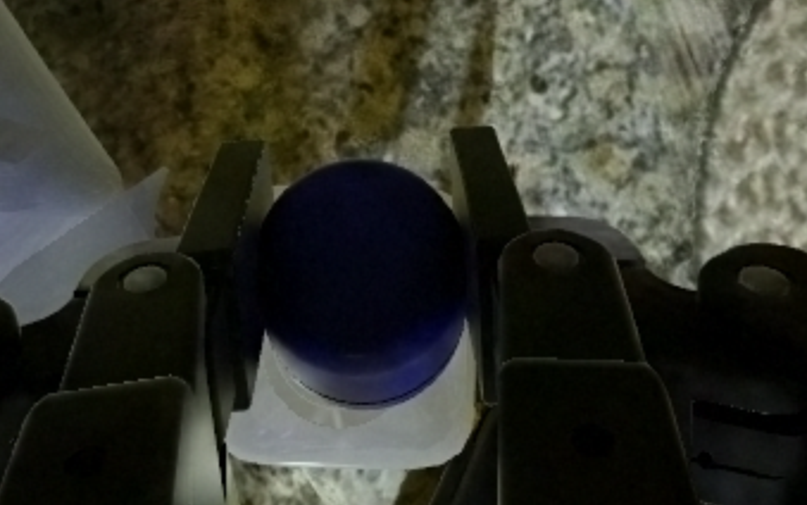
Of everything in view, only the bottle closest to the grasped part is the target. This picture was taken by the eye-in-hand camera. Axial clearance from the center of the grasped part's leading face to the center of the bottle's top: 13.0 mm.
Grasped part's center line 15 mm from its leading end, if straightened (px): (367, 309)
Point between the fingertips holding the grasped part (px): (358, 189)
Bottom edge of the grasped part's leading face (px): (363, 411)
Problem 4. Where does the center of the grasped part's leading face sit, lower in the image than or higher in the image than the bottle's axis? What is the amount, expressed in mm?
7 mm higher
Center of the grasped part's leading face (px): (365, 301)
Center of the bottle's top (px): (338, 341)
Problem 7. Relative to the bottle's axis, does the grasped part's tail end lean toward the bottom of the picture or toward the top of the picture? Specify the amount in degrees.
23° up
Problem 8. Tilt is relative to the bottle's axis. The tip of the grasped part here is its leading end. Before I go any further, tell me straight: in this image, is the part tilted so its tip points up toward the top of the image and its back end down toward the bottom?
No
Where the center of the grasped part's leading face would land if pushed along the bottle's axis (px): (364, 295)
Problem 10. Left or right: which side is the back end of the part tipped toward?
Left
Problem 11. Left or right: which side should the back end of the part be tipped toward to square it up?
Right
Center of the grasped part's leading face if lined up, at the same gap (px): (337, 352)
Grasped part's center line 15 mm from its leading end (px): (358, 263)
